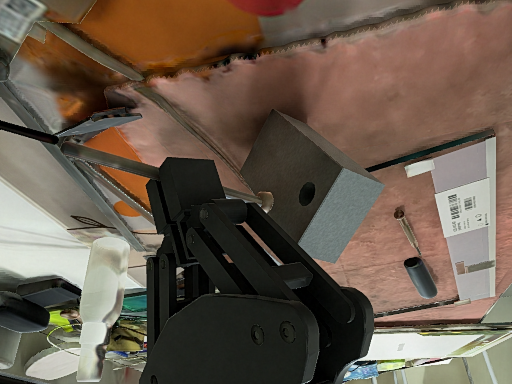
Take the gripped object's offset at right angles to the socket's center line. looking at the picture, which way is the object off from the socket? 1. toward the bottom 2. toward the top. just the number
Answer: 1
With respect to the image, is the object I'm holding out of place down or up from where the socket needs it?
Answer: down
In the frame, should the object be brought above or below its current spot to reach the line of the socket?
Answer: Above
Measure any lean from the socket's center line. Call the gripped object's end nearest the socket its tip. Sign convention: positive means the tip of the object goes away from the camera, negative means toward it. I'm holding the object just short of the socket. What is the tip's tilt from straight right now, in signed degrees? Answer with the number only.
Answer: 1.9
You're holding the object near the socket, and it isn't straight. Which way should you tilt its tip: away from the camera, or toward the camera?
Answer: toward
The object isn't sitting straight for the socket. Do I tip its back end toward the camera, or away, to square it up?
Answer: Away
